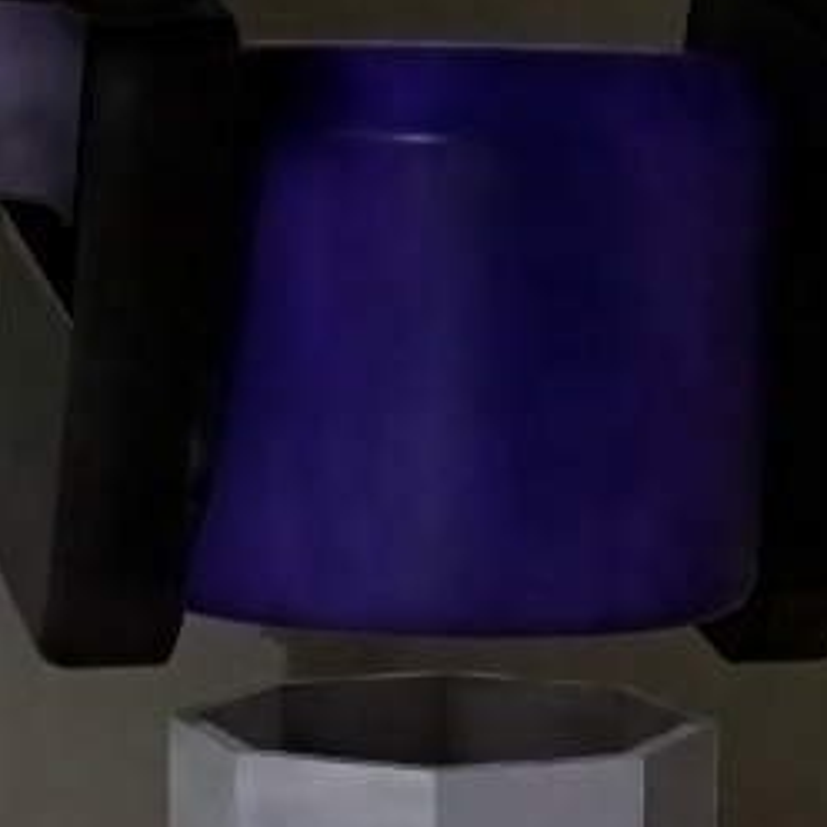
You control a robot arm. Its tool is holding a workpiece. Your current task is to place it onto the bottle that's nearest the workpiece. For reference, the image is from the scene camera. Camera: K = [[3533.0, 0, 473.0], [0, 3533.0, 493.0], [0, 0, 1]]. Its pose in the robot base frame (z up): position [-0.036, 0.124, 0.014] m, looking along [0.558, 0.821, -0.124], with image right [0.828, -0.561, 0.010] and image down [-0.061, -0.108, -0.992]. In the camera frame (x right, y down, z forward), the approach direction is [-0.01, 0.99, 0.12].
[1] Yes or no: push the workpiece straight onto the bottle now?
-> Yes. It's lined up and straight, so guide it straight on.
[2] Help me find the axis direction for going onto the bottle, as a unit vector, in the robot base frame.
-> [0.00, 0.00, -1.00]
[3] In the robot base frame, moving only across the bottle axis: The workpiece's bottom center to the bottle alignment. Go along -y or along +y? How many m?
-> 0.000 m
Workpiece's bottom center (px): (438, 598)
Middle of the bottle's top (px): (440, 717)
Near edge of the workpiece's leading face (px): (437, 645)
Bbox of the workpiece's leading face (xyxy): [123, 559, 754, 645]
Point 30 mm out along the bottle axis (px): (445, 195)
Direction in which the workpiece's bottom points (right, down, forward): [-0.02, 0.99, 0.11]
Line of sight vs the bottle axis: 79°
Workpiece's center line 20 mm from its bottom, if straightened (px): (441, 249)
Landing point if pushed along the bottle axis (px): (437, 718)
